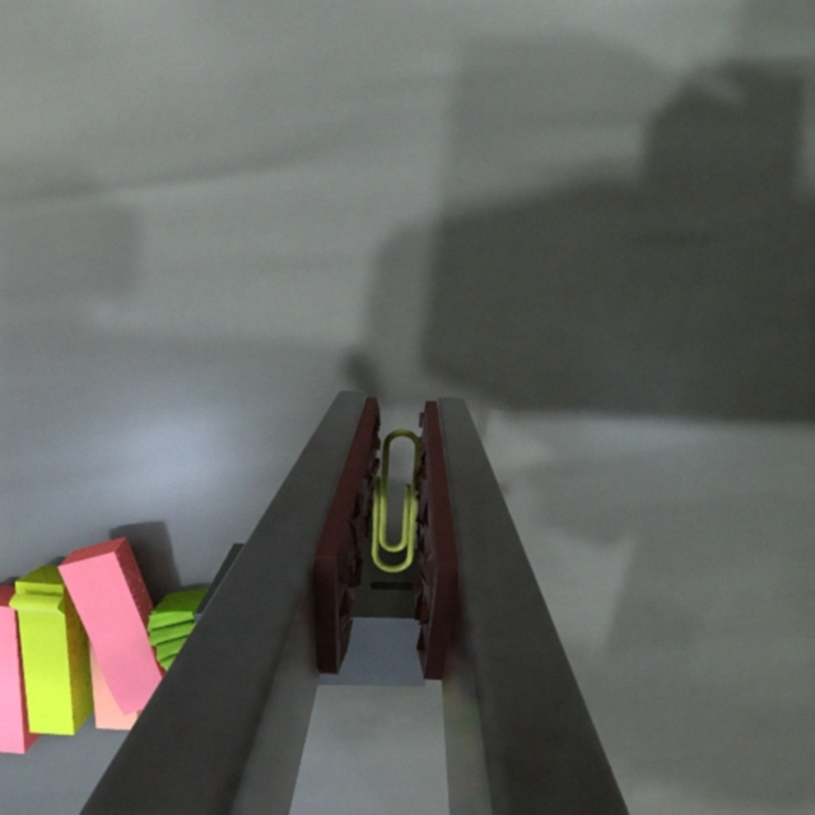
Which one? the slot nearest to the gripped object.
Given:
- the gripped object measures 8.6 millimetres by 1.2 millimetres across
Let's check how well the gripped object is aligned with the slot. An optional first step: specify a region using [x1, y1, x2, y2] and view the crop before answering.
[300, 470, 500, 670]
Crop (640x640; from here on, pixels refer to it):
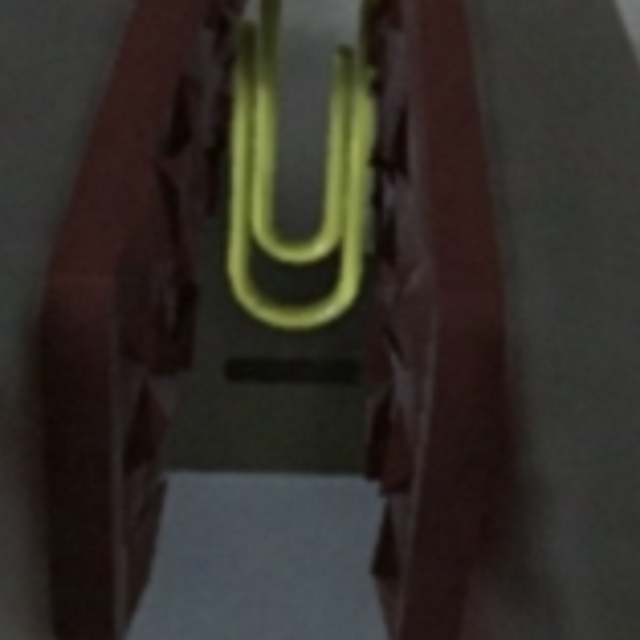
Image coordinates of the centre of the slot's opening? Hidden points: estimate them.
(293, 371)
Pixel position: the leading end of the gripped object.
(292, 324)
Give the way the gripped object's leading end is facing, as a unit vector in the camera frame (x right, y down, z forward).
[-0.06, 0.94, 0.34]
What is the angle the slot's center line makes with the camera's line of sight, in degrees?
40
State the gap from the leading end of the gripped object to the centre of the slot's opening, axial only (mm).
2
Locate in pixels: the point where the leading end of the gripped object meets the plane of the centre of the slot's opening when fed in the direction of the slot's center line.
(290, 347)
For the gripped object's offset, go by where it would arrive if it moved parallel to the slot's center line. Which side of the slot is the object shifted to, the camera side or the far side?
The far side, 2 mm.
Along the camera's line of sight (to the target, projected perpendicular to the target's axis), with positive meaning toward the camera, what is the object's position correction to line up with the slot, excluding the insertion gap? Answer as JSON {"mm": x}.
{"mm": 2}
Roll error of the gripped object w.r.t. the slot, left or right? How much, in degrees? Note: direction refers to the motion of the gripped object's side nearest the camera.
3 deg left
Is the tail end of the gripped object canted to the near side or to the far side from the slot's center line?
far side
